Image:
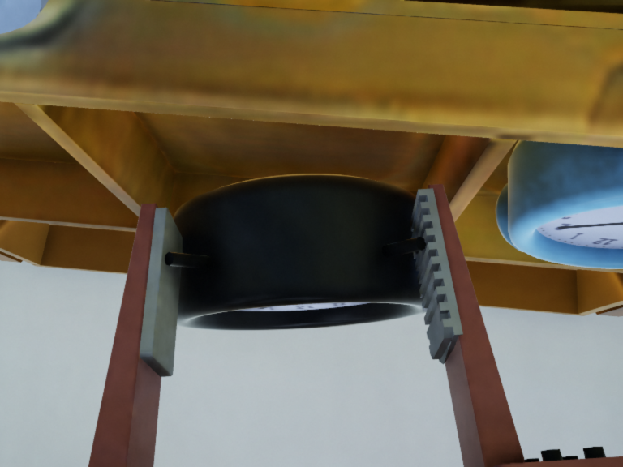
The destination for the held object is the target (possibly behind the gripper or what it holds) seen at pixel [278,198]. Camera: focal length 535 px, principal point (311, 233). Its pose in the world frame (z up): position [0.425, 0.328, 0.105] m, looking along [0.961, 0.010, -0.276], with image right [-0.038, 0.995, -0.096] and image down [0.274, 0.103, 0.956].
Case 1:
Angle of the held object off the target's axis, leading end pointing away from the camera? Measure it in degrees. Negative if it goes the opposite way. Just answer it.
-1
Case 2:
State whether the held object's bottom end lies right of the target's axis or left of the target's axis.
Right
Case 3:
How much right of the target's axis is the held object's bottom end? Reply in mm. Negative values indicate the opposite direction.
7.4
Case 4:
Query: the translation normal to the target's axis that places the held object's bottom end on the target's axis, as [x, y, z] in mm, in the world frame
[9.9, -7.8, 0.0]
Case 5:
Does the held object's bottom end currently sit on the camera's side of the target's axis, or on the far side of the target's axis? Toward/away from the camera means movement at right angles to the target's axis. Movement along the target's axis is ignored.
Camera's side
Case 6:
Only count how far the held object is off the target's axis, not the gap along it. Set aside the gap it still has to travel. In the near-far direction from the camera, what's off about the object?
It's too near the camera.
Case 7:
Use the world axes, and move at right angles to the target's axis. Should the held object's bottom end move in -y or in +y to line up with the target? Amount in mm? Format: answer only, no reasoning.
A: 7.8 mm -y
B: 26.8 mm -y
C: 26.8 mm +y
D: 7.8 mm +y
A
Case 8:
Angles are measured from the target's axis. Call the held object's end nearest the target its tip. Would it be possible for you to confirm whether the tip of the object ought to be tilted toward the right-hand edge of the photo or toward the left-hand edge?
It ought to be tilted toward the right-hand edge.
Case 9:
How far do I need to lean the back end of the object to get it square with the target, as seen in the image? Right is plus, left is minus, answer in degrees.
-9°
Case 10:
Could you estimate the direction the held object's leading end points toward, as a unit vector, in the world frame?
[-0.02, -0.15, -0.99]
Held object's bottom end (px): (298, 210)
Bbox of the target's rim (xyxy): [34, 103, 494, 252]
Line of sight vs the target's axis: 71 deg
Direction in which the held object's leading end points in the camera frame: [-0.06, -0.97, 0.25]
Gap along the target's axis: 7.2 mm
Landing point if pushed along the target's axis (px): (300, 191)
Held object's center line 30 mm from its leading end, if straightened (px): (288, 295)
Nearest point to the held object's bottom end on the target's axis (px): (276, 217)
